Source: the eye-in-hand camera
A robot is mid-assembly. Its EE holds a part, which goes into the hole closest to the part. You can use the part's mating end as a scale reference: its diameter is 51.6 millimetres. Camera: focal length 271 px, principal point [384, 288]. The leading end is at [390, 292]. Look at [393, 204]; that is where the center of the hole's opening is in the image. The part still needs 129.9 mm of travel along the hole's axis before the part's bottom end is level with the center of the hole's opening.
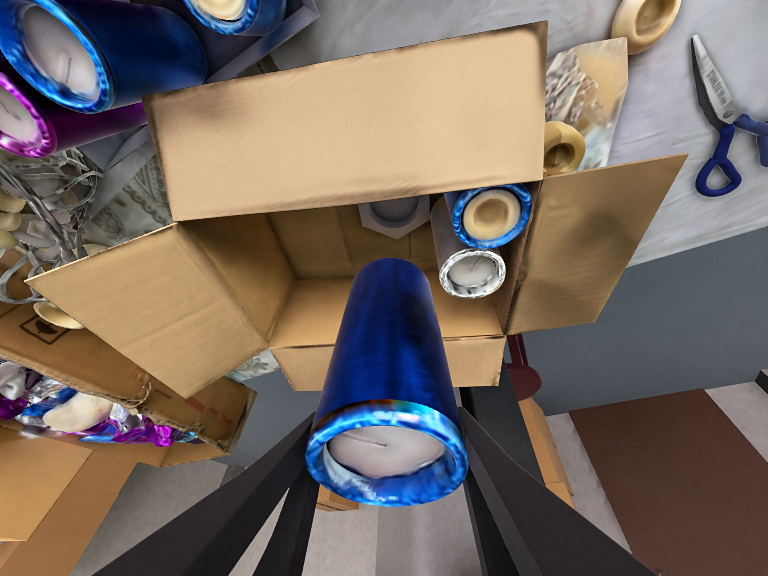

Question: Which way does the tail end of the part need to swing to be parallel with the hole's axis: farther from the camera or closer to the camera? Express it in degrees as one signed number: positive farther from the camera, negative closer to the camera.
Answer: 13

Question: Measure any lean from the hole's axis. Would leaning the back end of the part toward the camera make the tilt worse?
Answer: Yes
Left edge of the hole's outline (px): [367, 204]
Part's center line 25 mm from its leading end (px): [390, 314]
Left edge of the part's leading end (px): [351, 291]
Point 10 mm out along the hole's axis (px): [393, 209]
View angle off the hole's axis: 25°
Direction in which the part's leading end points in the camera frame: [0.03, -0.49, 0.87]
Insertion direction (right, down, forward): [0.04, -0.68, 0.74]
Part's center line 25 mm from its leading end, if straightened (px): [389, 321]
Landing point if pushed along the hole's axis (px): [393, 204]
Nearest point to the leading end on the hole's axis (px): [390, 293]
